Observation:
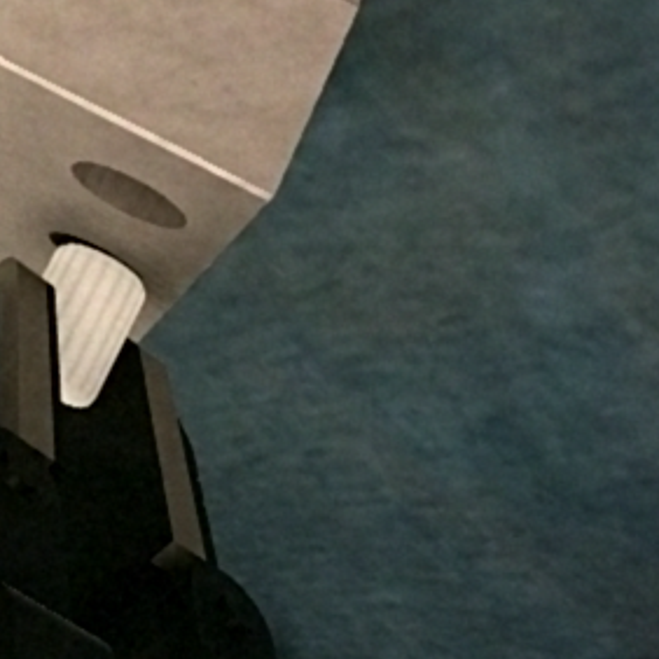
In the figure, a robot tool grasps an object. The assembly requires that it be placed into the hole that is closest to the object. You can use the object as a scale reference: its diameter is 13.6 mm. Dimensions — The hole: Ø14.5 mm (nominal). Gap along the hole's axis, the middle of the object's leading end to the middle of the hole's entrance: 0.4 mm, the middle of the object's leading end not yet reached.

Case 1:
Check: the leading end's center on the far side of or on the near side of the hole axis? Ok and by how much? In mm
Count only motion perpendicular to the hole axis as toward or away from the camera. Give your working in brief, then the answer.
Leading end at [104, 266], hole at [95, 259]
Gap along the axis ≈ 0.4 mm
Pushed straight in, it lands at [105, 263]
Its miss has a component of 1.1 px to the near side
Scale that way ≈ 1.66 px/mm
Offset = 1.1 / 1.66 = 0.7 mm
So: 0.7 mm to the near side

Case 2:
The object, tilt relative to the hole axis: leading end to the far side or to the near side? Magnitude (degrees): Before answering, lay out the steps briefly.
Leading end at [104, 266]
10 mm back along its center line: [71, 329]
If it were straight, that would be at [72, 330]
The difference has a component of 0.5 px to the near side
At about 1.31 px/mm, that's 0.5 / 1.31 = 0.4 mm
Its back end leans asin(0.4 / 10) = 2° that way, so its leading end points to the far side
So: 2 deg to the far side

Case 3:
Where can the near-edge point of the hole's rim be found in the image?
[100, 247]

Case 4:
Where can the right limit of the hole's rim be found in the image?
[142, 284]

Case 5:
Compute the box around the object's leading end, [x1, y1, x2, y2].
[61, 239, 148, 292]

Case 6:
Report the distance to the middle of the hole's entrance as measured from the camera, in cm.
18.7 cm

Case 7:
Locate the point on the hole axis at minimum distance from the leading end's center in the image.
[93, 261]

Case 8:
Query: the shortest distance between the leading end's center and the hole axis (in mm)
1.7

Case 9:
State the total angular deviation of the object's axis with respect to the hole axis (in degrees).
2
